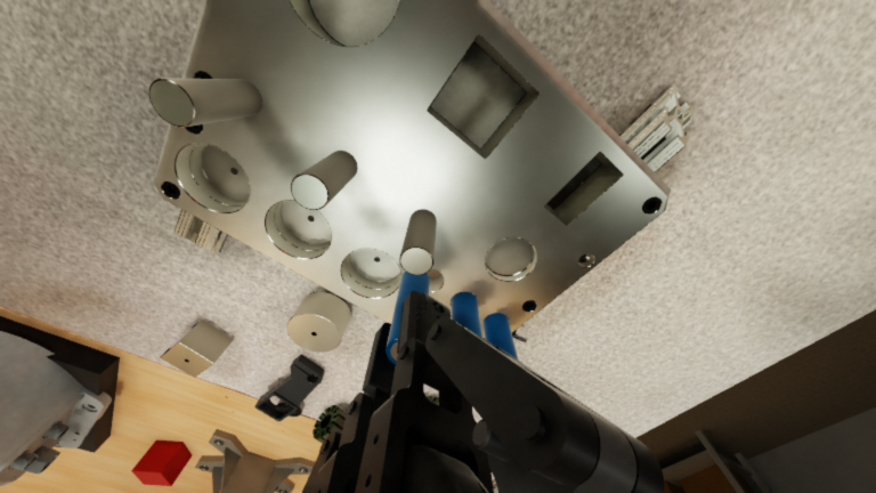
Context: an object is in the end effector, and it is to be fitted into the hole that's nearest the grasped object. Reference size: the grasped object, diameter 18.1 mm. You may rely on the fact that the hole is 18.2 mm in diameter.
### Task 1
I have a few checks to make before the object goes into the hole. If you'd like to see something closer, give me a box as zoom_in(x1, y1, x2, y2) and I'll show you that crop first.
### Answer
zoom_in(350, 220, 470, 340)
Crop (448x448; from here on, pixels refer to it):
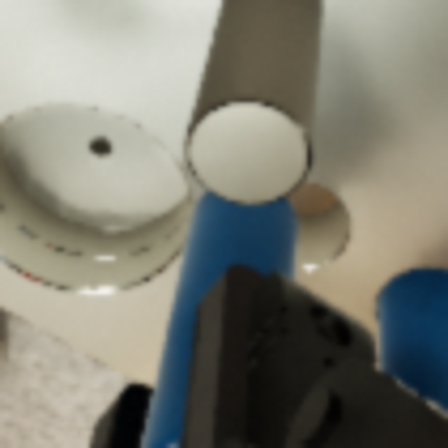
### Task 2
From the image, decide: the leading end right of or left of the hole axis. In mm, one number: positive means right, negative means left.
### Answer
-9.0
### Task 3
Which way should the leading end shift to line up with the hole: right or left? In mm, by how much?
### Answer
right, 9.0 mm
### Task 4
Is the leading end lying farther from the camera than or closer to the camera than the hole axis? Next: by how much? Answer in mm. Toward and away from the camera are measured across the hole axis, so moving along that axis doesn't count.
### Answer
closer, 1.8 mm
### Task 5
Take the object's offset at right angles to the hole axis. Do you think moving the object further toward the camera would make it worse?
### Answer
Yes
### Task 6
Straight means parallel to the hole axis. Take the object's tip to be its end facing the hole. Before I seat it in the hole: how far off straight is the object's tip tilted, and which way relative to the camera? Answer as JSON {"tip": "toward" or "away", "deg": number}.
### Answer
{"tip": "away", "deg": 6}
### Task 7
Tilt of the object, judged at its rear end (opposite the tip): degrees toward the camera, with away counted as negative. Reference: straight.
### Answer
6°
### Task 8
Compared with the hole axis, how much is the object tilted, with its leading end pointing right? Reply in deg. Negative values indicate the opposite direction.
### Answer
-1
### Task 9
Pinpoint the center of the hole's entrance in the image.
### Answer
(296, 226)
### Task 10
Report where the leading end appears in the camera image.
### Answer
(244, 222)
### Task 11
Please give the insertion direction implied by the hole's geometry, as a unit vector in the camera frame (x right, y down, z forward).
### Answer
[0.03, -0.49, 0.87]
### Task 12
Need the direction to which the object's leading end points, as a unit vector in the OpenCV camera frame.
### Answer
[0.00, -0.40, 0.92]
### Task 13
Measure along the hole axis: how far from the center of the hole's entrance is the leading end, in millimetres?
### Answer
3.1 mm
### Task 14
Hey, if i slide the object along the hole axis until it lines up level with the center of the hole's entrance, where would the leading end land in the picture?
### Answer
(246, 212)
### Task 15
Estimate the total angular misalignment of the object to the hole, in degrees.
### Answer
6°
